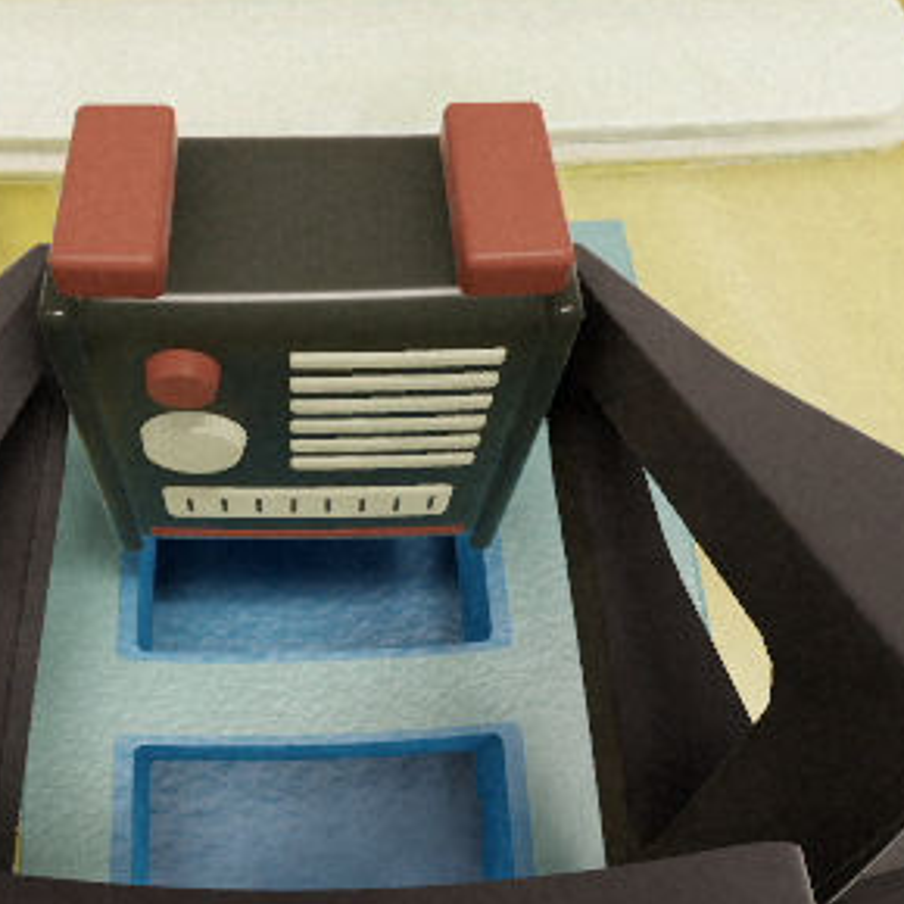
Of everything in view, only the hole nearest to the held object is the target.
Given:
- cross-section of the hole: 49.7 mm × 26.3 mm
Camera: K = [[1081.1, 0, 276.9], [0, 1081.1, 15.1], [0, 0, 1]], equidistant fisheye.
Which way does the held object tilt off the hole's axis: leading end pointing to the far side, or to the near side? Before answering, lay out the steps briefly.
If it were straight, the held object would be seen about 21° from end-on
It's seen about 25° from end-on
Its tail end leans 25 - 21 = 4° to the far side, so its leading end points to the near side
=> Near side

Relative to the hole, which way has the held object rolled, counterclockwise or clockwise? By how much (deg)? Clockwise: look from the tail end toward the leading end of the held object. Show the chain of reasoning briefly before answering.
Across its leading end, its midline runs from (130, 474) to (479, 471)
Matched to the hole, that would run from (129, 478) to (479, 467)
So it's rolled about 1° clockwise
=> Clockwise, 1 degree

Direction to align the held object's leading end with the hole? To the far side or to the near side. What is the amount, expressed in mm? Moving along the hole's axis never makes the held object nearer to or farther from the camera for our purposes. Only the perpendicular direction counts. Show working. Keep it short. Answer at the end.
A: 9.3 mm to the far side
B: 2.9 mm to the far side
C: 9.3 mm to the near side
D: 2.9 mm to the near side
Leading end at (305, 476), hole at (312, 565)
Gap along the axis ≈ 12.3 mm
Pushed straight in, it lands at (302, 505)
Its miss has a component of 58.7 px to the far side
Scale that way ≈ 6.34 px/mm
Offset = 58.7 / 6.34 = 9.3 mm
=> C

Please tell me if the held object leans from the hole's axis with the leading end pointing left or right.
Right

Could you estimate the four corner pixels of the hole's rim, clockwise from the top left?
(141, 482), (474, 474), (493, 641), (135, 651)

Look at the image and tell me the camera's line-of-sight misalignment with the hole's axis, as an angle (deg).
16 degrees

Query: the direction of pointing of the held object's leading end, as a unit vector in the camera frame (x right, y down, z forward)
[0.01, 0.76, 0.65]

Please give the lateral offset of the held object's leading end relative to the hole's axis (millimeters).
9.5 mm
